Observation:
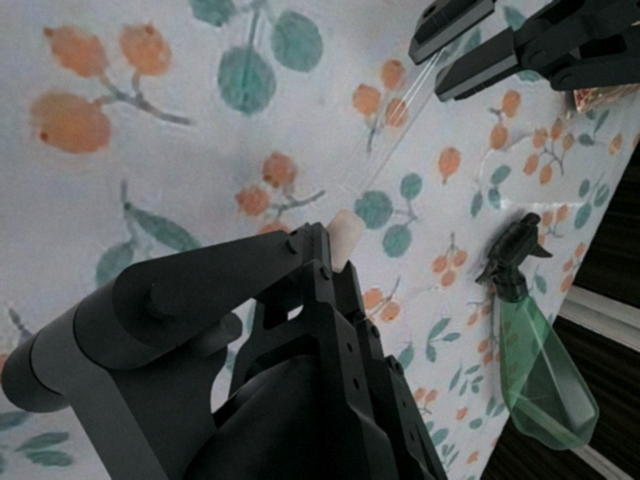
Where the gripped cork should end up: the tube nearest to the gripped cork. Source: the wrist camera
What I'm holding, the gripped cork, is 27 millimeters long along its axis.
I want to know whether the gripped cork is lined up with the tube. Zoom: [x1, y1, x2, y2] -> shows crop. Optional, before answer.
[310, 140, 450, 280]
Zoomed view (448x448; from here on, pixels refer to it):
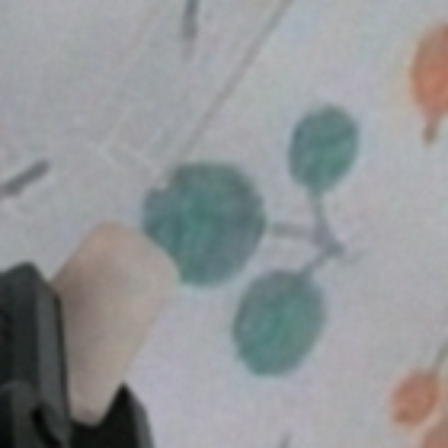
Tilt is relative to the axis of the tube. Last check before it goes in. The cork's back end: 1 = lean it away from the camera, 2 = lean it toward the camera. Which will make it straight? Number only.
1
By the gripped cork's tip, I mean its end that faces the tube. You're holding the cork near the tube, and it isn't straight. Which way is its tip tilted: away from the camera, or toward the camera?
away
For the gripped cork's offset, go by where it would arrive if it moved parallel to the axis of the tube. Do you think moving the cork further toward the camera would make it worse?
Yes
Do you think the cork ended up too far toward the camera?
Yes
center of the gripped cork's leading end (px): [137, 252]
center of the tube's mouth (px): [117, 157]
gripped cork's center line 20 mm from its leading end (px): [69, 352]
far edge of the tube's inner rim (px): [114, 166]
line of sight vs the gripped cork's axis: 67.3°
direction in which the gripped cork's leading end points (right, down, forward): [0.55, -0.79, 0.27]
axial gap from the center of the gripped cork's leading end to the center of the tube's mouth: 12.7 mm
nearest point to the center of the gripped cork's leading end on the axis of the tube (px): [76, 219]
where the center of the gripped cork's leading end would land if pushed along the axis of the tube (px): [181, 186]
